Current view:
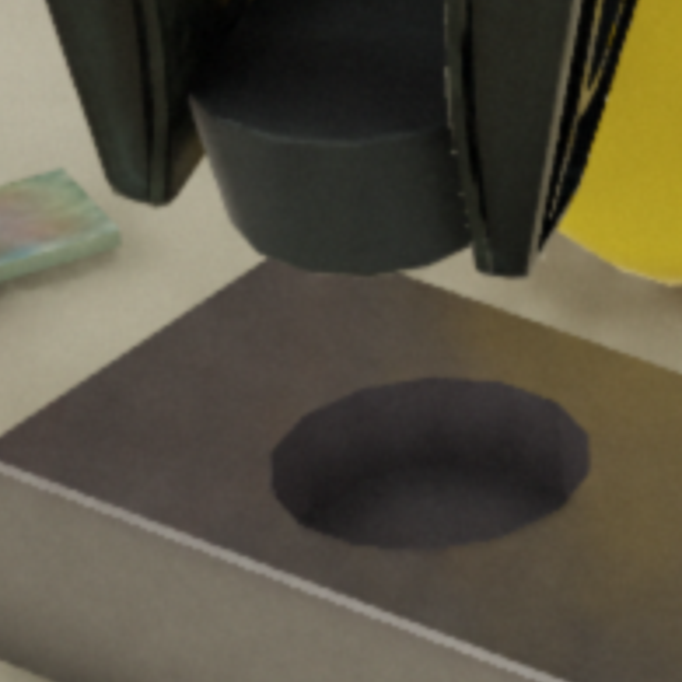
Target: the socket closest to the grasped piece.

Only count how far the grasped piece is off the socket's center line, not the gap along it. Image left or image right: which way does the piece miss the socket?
Image left

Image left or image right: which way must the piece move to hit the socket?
Image right

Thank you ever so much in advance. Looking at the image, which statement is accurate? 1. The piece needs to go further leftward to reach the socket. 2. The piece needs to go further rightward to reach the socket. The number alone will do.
2

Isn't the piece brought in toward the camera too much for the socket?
Yes

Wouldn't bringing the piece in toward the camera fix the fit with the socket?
No
